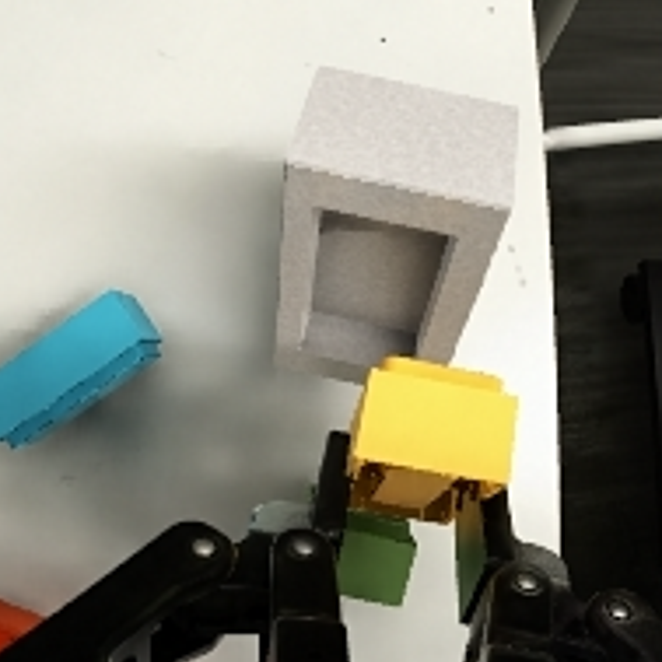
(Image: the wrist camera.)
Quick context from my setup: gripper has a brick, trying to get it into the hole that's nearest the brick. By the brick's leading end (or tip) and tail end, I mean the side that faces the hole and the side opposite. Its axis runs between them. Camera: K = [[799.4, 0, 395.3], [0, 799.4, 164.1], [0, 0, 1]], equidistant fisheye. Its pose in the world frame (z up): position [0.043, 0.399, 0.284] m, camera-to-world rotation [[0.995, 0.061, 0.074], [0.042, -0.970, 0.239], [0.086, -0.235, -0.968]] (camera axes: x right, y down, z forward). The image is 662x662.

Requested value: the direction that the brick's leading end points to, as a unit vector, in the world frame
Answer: [0.15, 0.93, -0.34]
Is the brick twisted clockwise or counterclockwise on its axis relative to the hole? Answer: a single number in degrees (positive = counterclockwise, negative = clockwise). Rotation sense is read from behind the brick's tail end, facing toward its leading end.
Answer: -1.2
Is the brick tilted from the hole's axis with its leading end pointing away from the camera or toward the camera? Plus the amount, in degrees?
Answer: 9.9° toward
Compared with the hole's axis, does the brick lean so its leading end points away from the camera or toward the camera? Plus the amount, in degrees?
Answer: 9.9° toward
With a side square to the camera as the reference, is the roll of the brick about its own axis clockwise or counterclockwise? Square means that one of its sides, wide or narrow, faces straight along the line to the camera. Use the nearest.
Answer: Clockwise
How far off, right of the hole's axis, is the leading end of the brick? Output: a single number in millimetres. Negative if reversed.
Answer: 18
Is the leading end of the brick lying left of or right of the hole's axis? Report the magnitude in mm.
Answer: 18 mm right
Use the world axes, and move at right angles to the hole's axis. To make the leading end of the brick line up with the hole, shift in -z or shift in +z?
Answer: +z
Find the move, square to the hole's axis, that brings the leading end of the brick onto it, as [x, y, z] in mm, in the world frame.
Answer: [-17.4, 7.2, 6.8]
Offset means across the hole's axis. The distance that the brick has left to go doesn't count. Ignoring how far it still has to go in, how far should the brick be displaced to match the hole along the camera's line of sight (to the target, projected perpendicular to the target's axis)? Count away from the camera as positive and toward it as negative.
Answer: -10 mm
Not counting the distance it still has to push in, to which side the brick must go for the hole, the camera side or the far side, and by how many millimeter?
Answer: To the camera side, 10 mm.
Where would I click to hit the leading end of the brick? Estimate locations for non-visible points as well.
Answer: (423, 403)
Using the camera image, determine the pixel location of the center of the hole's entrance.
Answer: (368, 302)
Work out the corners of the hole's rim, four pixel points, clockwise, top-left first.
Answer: (313, 206), (458, 236), (411, 375), (299, 351)
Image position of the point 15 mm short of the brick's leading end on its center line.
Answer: (413, 461)
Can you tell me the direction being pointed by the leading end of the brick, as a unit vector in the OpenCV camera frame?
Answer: [0.16, -0.81, 0.56]
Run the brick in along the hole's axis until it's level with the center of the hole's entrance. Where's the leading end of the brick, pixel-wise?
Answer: (433, 334)
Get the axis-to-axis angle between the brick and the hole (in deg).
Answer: 9.9
